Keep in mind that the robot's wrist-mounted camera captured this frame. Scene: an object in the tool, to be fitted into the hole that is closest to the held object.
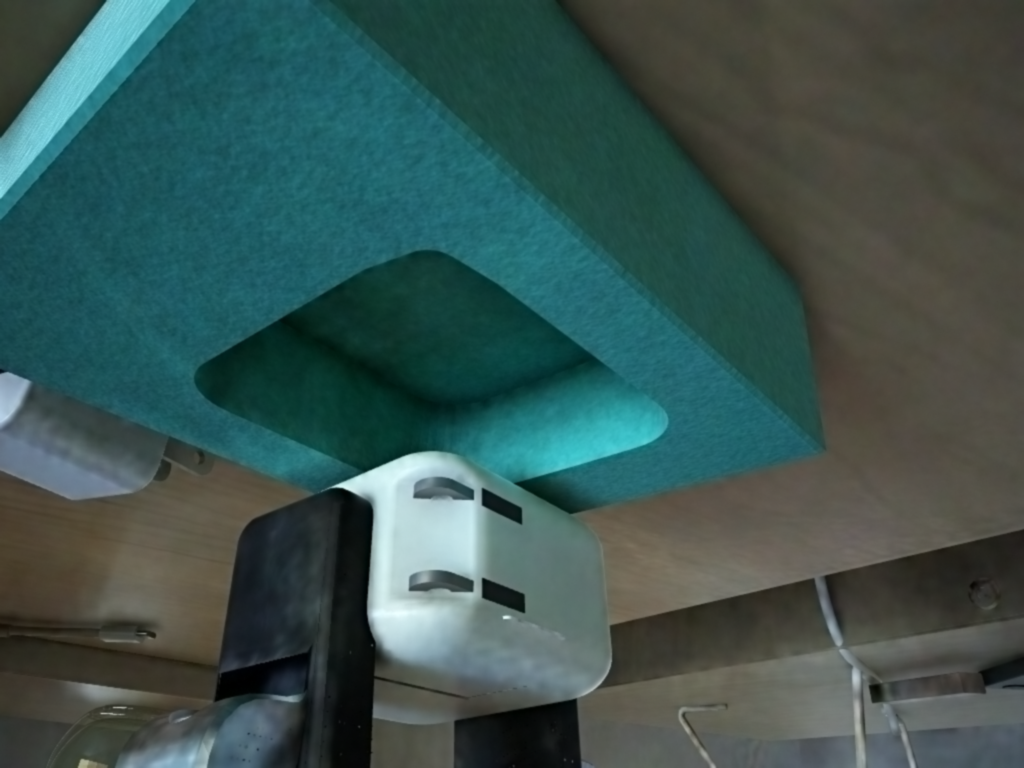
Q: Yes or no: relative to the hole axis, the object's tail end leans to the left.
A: No
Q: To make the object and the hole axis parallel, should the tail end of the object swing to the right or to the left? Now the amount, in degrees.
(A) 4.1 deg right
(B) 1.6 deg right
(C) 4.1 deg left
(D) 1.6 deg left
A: C
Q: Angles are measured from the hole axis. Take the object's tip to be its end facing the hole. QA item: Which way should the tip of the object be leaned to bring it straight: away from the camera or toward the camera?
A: The tip should be leaned 3.6° toward the camera.
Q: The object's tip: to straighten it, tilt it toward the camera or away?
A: Toward, by 3.6°.
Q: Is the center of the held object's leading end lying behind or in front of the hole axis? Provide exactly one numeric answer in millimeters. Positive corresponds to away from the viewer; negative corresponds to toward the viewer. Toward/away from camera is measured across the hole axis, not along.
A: 33.9
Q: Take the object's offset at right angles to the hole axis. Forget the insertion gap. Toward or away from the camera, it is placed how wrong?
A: Too far away from the camera
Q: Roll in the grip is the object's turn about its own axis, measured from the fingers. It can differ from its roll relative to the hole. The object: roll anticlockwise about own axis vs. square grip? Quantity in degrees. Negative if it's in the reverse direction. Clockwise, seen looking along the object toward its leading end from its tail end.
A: 3.5
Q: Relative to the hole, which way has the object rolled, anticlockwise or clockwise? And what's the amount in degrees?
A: Clockwise, 2.7 deg
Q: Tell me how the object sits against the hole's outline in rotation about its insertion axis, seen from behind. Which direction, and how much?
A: Clockwise, 2.7 degrees
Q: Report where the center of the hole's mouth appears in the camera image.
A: [435, 408]
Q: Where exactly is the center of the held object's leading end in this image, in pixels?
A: [431, 516]
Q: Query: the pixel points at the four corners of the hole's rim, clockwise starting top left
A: [167, 384], [427, 231], [695, 431], [439, 504]
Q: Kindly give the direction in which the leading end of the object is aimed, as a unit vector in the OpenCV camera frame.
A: [-0.02, -0.84, 0.55]
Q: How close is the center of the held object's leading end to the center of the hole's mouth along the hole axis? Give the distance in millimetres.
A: 2.5 mm
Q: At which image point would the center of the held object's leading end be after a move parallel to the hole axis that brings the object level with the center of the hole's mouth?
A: [433, 502]
